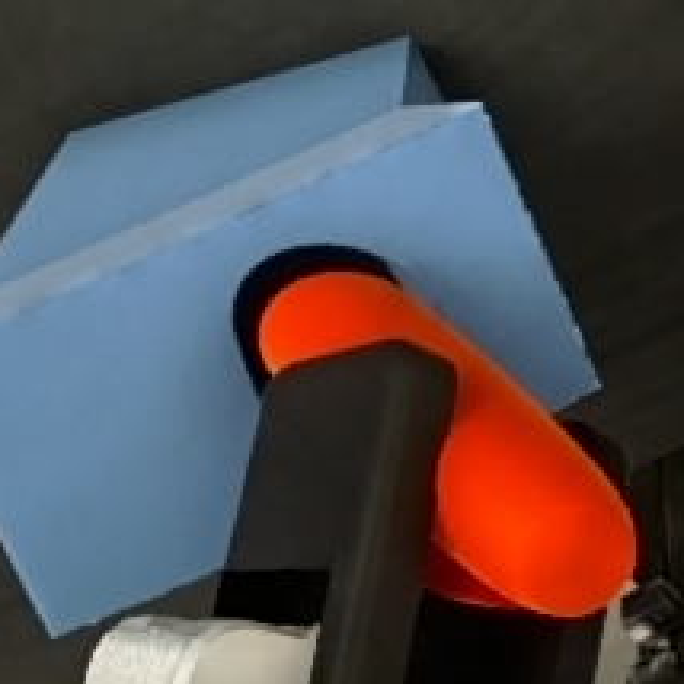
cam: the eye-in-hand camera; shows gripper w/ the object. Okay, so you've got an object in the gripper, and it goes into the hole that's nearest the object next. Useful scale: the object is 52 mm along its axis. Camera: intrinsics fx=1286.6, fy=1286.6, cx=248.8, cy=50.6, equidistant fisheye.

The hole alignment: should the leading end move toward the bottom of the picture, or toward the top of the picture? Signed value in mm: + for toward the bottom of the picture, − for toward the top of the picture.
+0.1

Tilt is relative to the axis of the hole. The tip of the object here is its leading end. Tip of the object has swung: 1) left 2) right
1

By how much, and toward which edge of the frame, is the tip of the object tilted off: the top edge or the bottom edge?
13° toward the top edge

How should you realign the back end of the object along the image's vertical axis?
Tilt it up

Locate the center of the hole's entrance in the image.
(341, 341)

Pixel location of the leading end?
(343, 346)

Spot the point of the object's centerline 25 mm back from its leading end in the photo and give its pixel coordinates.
(441, 439)

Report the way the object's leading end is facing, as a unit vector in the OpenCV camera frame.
[-0.32, -0.17, 0.93]

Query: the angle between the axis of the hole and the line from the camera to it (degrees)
14°

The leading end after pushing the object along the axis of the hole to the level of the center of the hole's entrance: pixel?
(338, 340)
